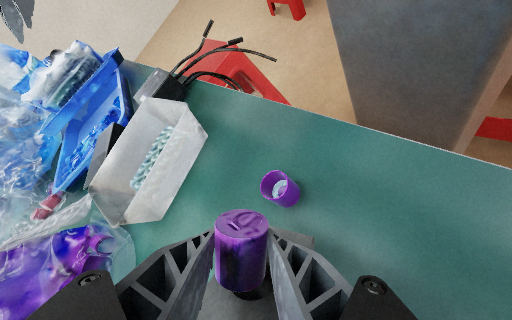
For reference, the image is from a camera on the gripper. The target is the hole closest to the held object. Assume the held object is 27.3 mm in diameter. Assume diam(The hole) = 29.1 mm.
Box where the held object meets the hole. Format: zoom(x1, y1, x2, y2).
zoom(200, 180, 340, 320)
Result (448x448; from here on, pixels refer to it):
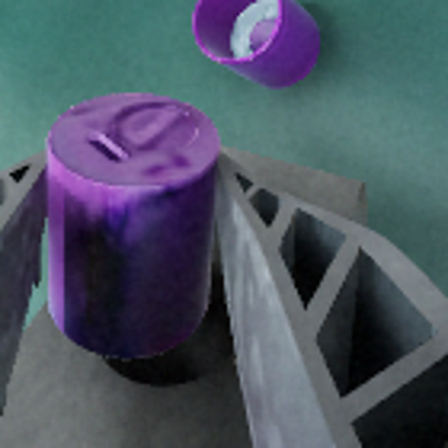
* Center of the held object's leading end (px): (129, 290)
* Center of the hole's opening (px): (170, 298)
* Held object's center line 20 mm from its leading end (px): (132, 188)
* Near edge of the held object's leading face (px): (145, 358)
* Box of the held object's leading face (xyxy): [48, 234, 208, 360]
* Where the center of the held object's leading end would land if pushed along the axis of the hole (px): (133, 305)
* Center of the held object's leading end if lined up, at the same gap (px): (167, 283)

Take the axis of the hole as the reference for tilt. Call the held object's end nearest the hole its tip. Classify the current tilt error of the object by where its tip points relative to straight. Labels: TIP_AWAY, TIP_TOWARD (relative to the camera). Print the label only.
TIP_TOWARD

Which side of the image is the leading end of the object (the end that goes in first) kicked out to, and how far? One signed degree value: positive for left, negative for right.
13°

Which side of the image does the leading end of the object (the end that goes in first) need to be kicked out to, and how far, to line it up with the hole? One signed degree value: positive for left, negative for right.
-13°
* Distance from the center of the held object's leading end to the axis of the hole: 6.6 mm
